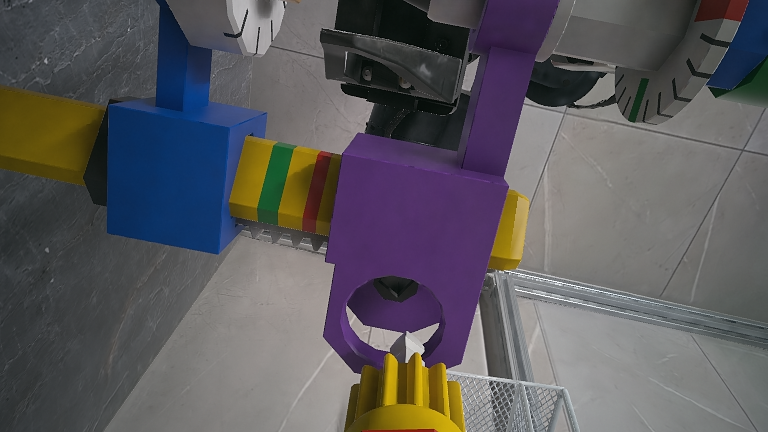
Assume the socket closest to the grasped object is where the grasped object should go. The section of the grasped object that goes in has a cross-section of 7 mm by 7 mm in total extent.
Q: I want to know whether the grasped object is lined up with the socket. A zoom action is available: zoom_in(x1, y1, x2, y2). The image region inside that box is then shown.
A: zoom_in(300, 210, 500, 410)
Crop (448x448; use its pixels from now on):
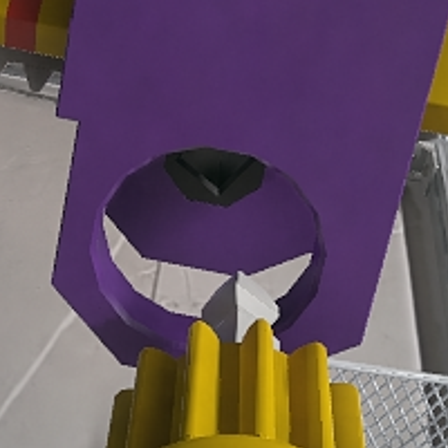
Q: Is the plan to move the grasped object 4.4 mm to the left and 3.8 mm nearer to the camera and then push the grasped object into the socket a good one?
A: Not yet. Swing the grasped object's back end 5.4 degrees nearer to the camera, pivoting on its leading end. Then make that move, and push it straight in.
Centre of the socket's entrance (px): (216, 159)
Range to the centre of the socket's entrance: 17.4 cm
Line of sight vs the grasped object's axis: 36.6 degrees
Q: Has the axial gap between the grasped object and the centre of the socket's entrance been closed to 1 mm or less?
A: No
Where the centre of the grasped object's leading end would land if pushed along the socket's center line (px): (244, 183)
